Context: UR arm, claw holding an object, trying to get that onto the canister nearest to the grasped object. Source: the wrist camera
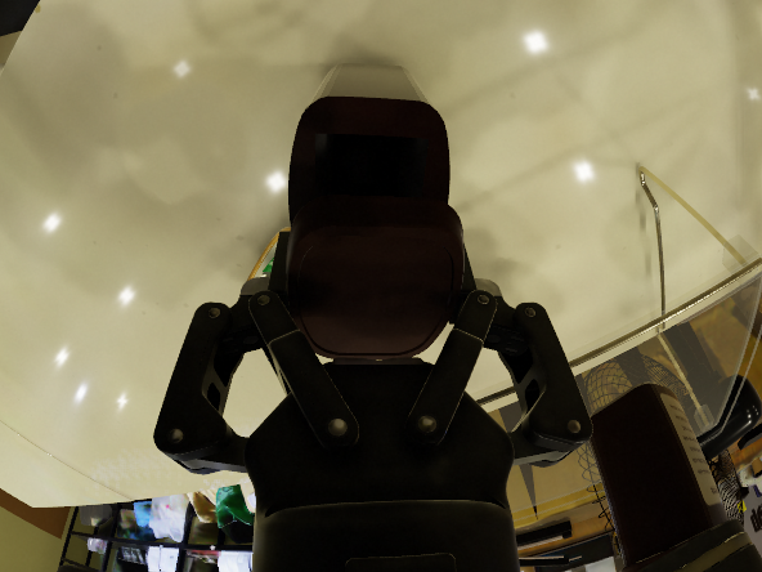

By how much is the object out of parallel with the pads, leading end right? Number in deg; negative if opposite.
0
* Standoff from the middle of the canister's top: 13 mm
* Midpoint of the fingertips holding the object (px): (370, 236)
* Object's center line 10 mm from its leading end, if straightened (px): (372, 300)

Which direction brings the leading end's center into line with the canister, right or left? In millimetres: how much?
1 mm left

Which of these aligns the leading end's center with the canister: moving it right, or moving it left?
Left

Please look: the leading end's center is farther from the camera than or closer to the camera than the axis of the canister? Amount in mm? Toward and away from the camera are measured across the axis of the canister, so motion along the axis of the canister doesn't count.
29 mm farther
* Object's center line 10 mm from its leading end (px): (373, 304)
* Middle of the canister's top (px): (367, 209)

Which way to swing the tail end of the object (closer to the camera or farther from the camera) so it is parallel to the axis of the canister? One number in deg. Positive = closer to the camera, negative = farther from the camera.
14
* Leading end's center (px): (372, 284)
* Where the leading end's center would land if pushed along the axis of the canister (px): (372, 265)
